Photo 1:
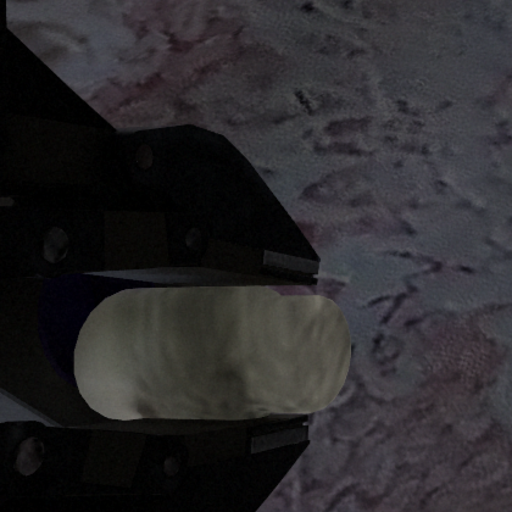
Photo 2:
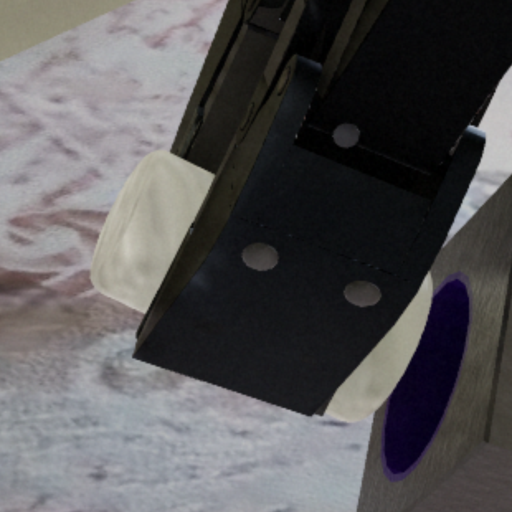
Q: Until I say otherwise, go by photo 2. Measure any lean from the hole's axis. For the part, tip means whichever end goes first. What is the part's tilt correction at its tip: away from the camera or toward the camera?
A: The tip needs 2° toward the camera.

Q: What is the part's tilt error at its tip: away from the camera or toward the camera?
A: The tip is off by 2° away from the camera.

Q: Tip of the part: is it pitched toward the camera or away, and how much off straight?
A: Away, 2°

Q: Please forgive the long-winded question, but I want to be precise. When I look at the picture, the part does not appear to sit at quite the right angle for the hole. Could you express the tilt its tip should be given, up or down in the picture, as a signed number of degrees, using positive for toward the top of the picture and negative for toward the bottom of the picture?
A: +6°

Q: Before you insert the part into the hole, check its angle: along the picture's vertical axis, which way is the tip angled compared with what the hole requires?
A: Down

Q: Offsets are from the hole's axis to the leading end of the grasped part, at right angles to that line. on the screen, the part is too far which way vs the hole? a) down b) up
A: b

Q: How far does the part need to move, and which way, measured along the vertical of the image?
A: 2.7 mm toward the bottom

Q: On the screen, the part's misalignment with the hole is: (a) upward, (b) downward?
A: (a) upward

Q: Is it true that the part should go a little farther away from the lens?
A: No
